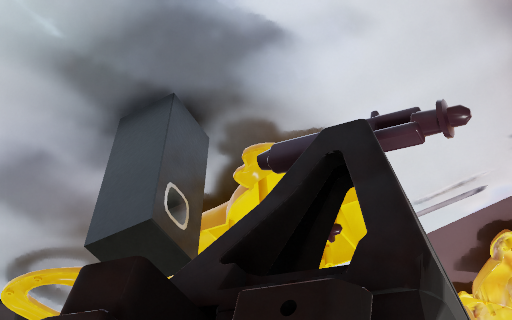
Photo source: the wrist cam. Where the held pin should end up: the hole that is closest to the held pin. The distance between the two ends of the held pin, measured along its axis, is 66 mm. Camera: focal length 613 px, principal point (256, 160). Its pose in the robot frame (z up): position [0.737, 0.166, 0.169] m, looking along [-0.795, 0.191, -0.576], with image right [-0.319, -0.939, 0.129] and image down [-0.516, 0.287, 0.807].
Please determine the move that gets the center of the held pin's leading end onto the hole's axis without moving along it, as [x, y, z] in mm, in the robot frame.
[-4.3, -0.7, -0.1]

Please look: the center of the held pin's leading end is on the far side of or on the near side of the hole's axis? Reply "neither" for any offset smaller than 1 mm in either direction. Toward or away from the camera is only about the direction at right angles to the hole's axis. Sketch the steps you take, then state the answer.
Leading end at (261, 162), hole at (177, 205)
Gap along the axis ≈ 35.5 mm
Pushed straight in, it lands at (169, 200)
Its miss has a component of 4.8 px to the near side
Scale that way ≈ 1.36 px/mm
Offset = 4.8 / 1.36 = 3.5 mm
Answer: Near side

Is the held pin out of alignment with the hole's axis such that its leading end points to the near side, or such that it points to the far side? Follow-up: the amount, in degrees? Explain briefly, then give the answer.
If it were straight, the held pin would be seen about 72° from end-on
It's seen about 61° from end-on
Its rear end leans 72 - 61 = 11° to the near side, so its leading end points to the far side
Answer: Far side, 11°

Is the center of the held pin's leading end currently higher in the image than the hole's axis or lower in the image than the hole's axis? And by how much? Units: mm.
Higher, 2.5 mm

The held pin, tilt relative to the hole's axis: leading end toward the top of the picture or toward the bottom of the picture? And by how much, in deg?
Up, 8°

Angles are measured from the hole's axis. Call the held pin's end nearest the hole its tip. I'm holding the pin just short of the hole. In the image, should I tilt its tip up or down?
Down

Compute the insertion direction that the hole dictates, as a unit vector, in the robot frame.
[-0.17, 0.99, 0.00]

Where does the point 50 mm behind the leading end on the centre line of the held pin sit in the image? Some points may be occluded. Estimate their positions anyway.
(412, 126)

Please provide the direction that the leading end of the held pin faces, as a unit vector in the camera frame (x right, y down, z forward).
[-0.85, 0.20, 0.49]

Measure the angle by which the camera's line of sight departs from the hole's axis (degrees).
63°
